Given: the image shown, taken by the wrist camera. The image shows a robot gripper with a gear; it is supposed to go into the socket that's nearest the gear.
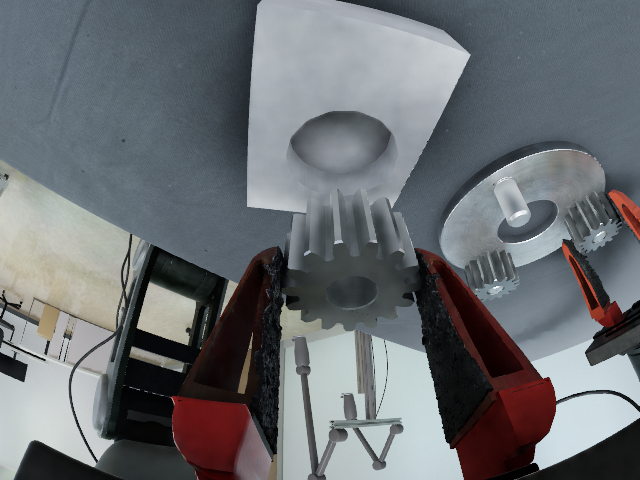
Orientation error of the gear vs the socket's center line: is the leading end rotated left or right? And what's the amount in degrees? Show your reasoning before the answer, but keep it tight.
Leading end at (346, 238)
20 mm back along its center line: (351, 281)
If it were straight, that would be at (350, 289)
The difference has a component of 1.4 px right
At about 3.19 px/mm, that's 1.4 / 3.19 = 0.4 mm
Its tail end leans asin(0.4 / 20) = 1° that way, so its leading end points left
So: left, 1°
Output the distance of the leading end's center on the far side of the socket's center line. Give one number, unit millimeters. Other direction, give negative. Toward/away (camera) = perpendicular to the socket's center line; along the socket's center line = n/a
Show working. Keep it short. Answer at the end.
Leading end at (346, 238), socket at (342, 158)
Gap along the axis ≈ 30.4 mm
Pushed straight in, it lands at (342, 178)
Its miss has a component of 20.7 px away from the camera
Scale that way ≈ 1.83 px/mm
Offset = 20.7 / 1.83 = 11.3 mm
So: 11.3
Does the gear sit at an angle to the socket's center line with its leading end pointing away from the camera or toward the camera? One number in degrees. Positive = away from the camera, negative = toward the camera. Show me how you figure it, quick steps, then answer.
If it were straight, the gear would be seen about 55° from end-on
It's seen about 41° from end-on
Its tail end leans 55 - 41 = 14° toward the camera, so its leading end points away from the camera
So: 14
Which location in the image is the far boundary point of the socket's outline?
(345, 196)
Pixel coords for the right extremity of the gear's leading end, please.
(405, 233)
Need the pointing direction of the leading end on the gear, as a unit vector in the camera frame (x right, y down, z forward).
[0.00, -0.66, 0.75]
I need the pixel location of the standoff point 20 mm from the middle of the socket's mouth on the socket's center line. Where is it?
(345, 195)
